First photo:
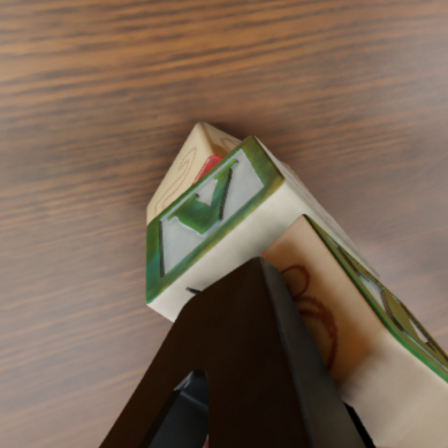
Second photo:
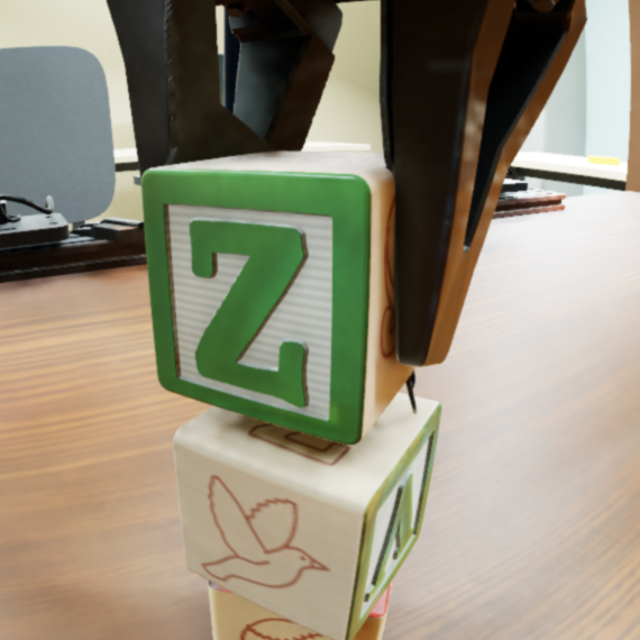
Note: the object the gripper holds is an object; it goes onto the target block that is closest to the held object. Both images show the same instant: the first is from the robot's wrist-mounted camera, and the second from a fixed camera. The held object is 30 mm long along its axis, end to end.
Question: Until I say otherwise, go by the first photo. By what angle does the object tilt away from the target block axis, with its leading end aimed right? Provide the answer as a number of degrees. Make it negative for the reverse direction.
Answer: -1

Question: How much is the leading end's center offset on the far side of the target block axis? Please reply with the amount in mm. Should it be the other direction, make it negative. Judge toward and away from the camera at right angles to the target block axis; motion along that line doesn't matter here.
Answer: +2

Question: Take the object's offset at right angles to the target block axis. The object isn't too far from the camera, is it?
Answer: Yes, it is.

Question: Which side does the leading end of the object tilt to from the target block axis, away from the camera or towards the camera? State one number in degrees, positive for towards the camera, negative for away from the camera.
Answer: 0

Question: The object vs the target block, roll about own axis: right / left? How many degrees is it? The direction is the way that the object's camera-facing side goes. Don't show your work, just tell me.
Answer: 2° left

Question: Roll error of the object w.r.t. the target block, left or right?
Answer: Left

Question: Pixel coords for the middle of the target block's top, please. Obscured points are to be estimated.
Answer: (277, 293)

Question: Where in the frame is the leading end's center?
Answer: (293, 326)

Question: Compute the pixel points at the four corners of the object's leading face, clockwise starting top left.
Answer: (152, 354), (301, 208), (404, 304), (287, 425)

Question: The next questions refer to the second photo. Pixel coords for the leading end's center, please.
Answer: (304, 372)

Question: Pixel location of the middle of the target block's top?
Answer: (315, 417)

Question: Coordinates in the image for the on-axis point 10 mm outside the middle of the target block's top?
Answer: (317, 356)

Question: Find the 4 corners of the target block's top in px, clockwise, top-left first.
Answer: (169, 430), (280, 359), (444, 399), (369, 505)

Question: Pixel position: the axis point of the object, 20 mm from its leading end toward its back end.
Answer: (304, 237)

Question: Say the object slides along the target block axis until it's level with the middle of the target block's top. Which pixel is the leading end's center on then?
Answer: (303, 411)

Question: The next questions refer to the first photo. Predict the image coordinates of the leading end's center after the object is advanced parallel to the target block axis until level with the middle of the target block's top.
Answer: (283, 302)
